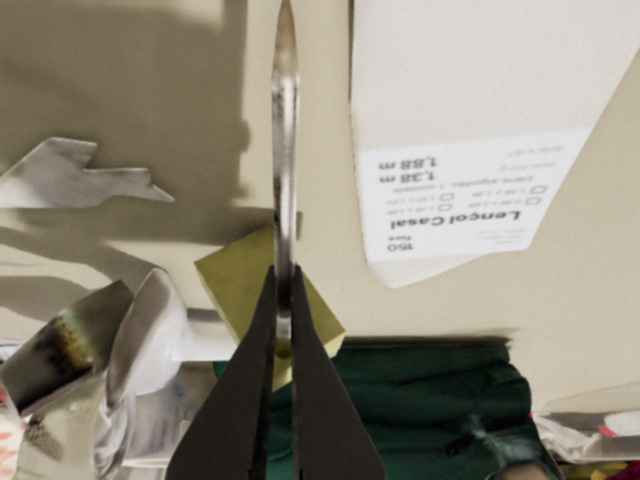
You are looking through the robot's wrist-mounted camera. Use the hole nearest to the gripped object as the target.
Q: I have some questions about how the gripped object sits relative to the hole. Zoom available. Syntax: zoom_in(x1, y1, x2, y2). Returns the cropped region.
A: zoom_in(230, 270, 340, 380)
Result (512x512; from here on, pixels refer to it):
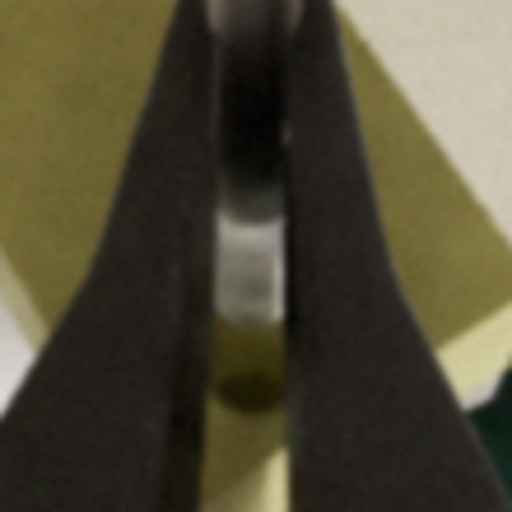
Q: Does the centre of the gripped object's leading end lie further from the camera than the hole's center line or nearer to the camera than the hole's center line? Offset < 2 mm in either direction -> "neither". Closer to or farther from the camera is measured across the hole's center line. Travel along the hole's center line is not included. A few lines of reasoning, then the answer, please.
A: Leading end at x=252, y=294, hole at x=253, y=361
Gap along the axis ≈ 21.9 mm
Pushed straight in, it lands at x=250, y=368
Its miss has a component of 6.3 px nearer to the camera
Scale that way ≈ 9.91 px/mm
Offset = 6.3 / 9.91 = 0.6 mm
So: neither
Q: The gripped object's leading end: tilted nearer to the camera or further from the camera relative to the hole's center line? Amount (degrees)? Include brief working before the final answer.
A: If it were straight, the gripped object would be seen about 19° from end-on
It's seen about 36° from end-on
Its rear end leans 36 - 19 = 17° further from the camera, so its leading end points nearer to the camera
So: nearer, 17°
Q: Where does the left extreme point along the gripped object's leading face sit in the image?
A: x=212, y=293
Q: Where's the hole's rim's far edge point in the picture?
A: x=255, y=310
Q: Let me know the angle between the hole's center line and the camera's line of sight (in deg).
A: 17°
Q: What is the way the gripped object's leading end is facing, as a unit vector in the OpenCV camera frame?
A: [-0.06, 0.74, 0.67]
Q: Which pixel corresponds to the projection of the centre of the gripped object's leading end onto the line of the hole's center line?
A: x=257, y=287
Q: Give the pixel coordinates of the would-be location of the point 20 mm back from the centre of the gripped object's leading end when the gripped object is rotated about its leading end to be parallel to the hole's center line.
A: x=255, y=212
